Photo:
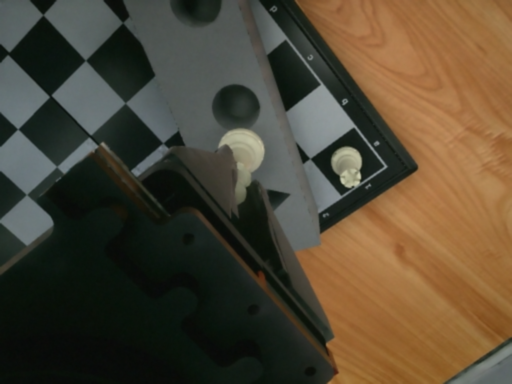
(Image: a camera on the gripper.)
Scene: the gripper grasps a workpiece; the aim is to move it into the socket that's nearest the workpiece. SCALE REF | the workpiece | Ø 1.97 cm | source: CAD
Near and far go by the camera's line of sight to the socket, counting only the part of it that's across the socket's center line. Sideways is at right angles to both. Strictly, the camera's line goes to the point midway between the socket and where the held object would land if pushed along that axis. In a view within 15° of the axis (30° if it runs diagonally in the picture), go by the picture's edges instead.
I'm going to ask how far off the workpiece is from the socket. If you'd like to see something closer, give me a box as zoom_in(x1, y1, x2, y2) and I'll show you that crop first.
zoom_in(160, 20, 320, 180)
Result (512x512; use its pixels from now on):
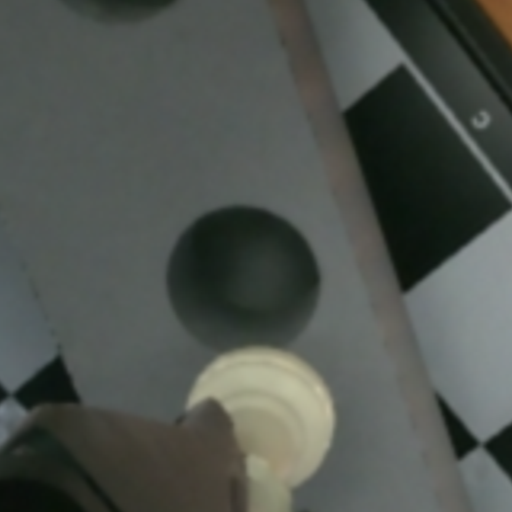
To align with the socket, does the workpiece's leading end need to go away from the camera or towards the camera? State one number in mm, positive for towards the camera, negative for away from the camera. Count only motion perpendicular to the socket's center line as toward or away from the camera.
7
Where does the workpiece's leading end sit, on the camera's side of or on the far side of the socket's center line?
Far side
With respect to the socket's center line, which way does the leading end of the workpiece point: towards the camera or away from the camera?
Towards
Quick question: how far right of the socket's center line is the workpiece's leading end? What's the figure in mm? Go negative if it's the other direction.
9
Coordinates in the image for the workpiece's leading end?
x=262, y=413
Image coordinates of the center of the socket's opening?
x=243, y=283
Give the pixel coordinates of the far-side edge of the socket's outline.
x=217, y=352
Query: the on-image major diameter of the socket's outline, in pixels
156 px
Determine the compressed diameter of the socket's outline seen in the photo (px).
149 px
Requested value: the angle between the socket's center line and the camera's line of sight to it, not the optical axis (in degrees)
16 deg
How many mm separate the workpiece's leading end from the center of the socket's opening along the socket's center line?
30 mm
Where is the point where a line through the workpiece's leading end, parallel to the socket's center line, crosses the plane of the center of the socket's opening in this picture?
x=283, y=346
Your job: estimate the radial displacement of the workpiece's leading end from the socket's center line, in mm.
11 mm
